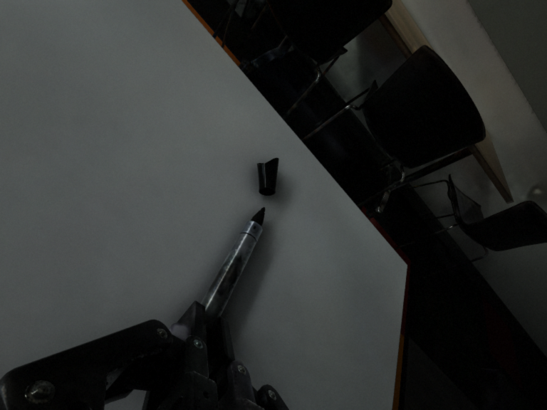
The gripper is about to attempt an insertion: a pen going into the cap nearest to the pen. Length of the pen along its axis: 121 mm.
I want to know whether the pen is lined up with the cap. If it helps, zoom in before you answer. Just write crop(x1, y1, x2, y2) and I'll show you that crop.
crop(220, 170, 320, 270)
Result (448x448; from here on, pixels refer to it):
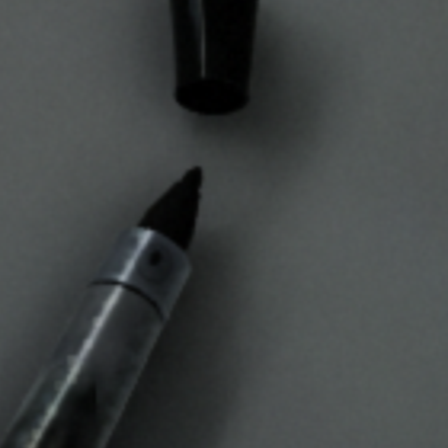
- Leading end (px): [198, 167]
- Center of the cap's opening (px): [211, 96]
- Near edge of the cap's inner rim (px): [212, 79]
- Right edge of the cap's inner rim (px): [244, 98]
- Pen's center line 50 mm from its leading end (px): [92, 369]
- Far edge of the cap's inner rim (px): [210, 112]
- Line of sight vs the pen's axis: 52°
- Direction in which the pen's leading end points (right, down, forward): [0.34, -0.69, 0.64]
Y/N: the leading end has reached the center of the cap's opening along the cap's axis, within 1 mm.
No
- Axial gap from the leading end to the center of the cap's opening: 17 mm
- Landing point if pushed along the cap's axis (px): [203, 96]
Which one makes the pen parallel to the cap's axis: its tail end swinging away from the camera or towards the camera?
Away
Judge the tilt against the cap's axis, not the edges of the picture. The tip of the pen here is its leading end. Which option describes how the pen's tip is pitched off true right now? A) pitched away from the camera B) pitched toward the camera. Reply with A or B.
A
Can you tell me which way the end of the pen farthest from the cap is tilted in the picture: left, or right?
Left
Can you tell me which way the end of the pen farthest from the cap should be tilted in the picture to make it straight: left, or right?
Right
